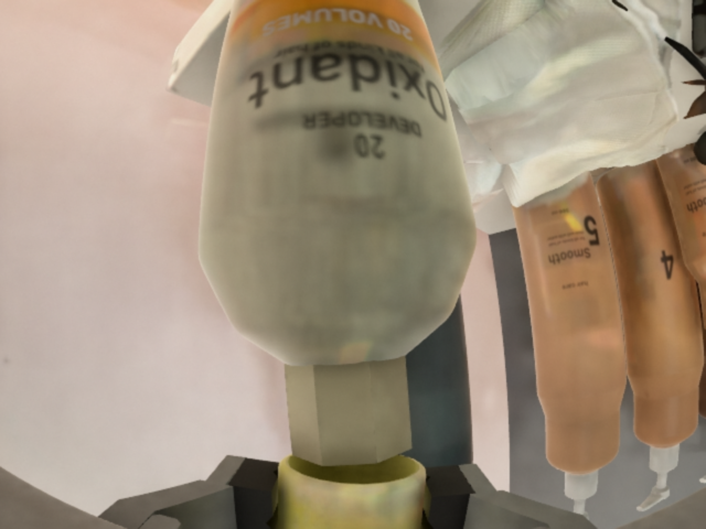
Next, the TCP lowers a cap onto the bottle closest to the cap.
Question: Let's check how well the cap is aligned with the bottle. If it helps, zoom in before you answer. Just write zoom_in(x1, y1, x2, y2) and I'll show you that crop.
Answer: zoom_in(230, 299, 460, 529)
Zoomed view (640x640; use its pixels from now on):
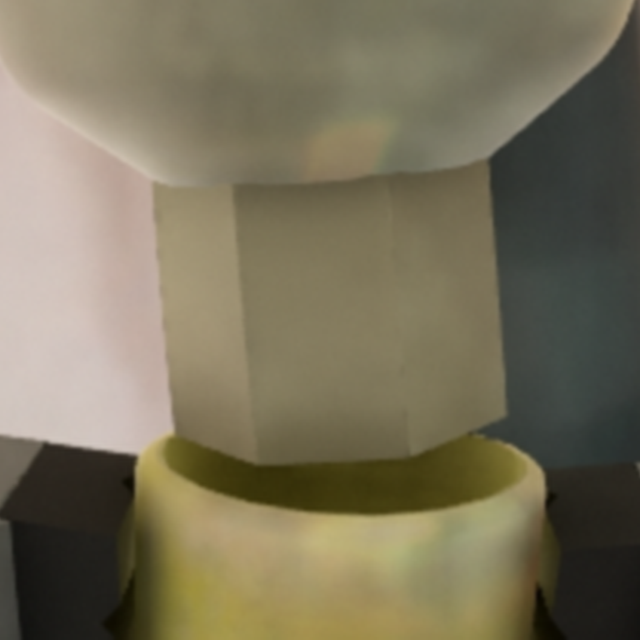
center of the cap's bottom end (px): (341, 457)
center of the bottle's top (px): (342, 410)
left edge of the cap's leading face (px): (139, 442)
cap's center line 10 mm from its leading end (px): (336, 564)
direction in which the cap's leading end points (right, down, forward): [0.05, -0.96, 0.28]
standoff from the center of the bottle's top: 4 mm
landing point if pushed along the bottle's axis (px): (338, 416)
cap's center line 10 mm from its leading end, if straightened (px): (351, 561)

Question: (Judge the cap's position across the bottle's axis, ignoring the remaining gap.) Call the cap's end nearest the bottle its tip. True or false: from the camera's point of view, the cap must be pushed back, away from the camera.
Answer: True

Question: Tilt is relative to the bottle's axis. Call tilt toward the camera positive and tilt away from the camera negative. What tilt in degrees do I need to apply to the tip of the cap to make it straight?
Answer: +3.5°

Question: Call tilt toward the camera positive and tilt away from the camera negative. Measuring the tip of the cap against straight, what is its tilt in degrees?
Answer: -3.5°

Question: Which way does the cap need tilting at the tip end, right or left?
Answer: Left

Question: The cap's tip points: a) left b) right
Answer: b
